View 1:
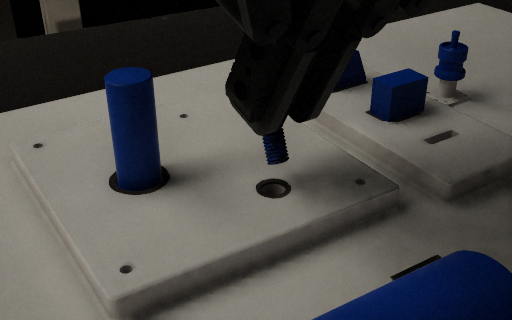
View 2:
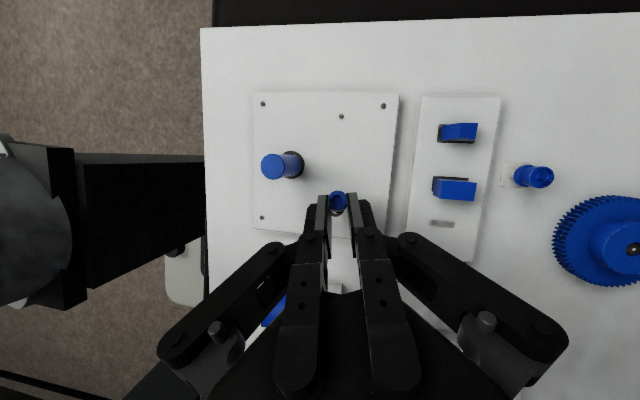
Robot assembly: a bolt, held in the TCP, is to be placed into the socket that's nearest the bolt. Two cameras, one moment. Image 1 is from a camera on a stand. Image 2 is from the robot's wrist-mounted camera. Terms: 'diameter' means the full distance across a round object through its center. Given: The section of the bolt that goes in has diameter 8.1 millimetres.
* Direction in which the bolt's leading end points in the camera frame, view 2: [0.12, 0.22, 0.97]
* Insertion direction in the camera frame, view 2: [0.17, -0.17, 0.97]
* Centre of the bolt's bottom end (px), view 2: (339, 208)
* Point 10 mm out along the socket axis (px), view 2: (334, 211)
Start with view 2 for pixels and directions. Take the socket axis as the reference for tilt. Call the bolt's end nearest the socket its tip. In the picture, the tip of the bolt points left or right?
left
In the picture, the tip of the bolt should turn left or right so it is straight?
right
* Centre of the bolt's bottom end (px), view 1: (278, 161)
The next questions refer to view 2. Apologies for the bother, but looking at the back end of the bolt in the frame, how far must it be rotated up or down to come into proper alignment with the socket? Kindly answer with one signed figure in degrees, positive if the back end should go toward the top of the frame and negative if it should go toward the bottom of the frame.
-23°
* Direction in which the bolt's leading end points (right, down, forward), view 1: [0.20, 0.96, 0.17]
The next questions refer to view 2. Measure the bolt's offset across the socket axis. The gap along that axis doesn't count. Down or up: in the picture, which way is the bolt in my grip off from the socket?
up
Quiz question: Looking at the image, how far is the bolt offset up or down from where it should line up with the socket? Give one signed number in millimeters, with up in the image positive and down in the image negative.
+2 mm
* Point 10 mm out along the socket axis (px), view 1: (273, 163)
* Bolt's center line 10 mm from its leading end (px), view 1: (272, 134)
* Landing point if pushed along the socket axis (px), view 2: (340, 206)
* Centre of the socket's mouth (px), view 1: (273, 188)
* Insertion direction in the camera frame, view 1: [0.00, 0.87, 0.50]
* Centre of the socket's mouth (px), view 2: (335, 208)
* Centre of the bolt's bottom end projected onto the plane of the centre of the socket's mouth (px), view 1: (277, 182)
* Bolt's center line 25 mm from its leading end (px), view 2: (337, 201)
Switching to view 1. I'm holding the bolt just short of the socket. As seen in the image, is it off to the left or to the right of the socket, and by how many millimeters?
To the right, 2 mm
